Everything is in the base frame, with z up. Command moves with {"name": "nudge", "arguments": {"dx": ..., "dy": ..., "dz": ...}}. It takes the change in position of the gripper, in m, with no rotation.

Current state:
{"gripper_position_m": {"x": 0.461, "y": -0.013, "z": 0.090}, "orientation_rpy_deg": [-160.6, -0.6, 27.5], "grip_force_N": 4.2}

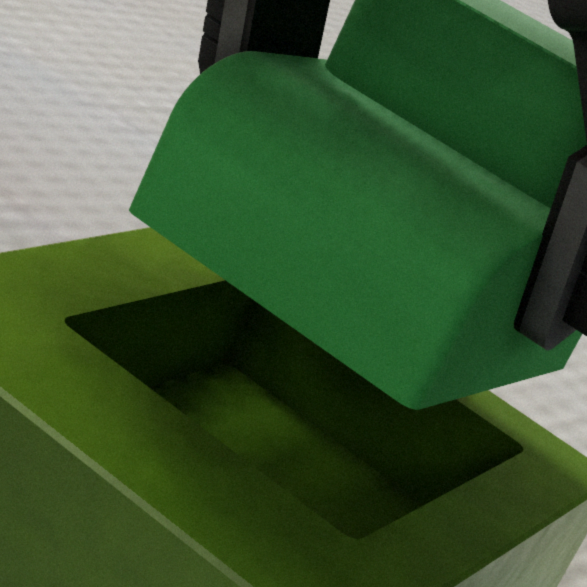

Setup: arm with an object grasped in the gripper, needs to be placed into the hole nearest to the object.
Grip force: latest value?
4.2 N
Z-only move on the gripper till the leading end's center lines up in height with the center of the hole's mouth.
{"name": "nudge", "arguments": {"dx": 0.000, "dy": 0.000, "dz": -0.019}}
